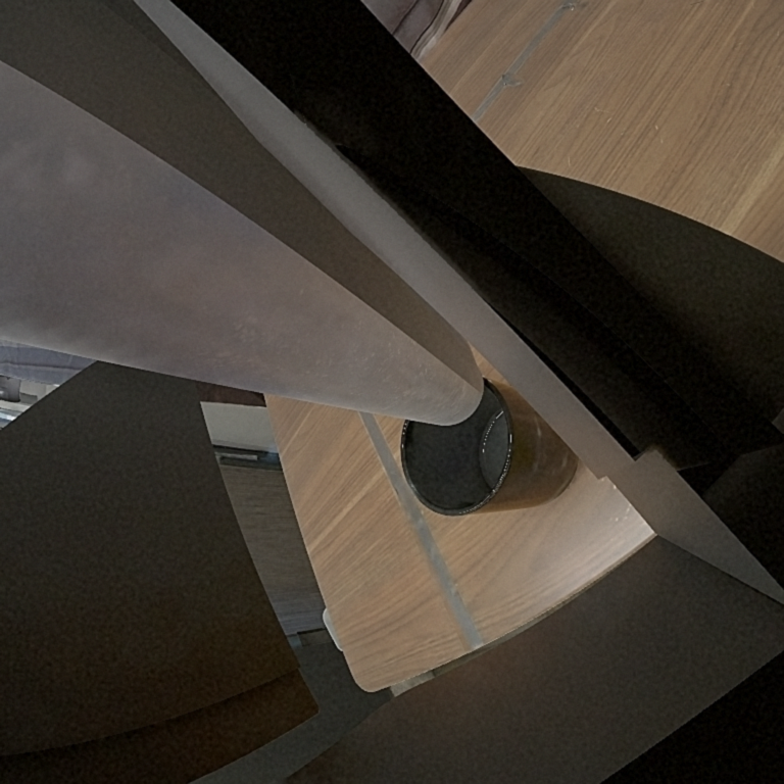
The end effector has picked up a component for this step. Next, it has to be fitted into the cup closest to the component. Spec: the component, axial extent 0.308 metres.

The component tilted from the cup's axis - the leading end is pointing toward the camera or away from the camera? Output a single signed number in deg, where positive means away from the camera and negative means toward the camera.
+27.6
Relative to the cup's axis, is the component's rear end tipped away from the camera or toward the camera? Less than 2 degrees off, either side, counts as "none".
toward
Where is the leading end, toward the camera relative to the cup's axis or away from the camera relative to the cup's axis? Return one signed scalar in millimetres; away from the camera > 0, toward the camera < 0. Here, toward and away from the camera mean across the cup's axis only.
-1.0
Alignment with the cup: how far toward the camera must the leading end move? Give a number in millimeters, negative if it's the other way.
-1.0
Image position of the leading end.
(446, 387)
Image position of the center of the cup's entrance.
(449, 442)
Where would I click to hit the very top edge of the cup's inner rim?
(462, 375)
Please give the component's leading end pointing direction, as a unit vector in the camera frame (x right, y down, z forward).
[0.36, 0.13, 0.92]
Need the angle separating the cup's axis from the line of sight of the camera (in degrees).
40.3 degrees
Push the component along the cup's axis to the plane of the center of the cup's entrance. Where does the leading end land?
(460, 391)
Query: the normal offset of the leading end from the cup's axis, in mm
32.7 mm
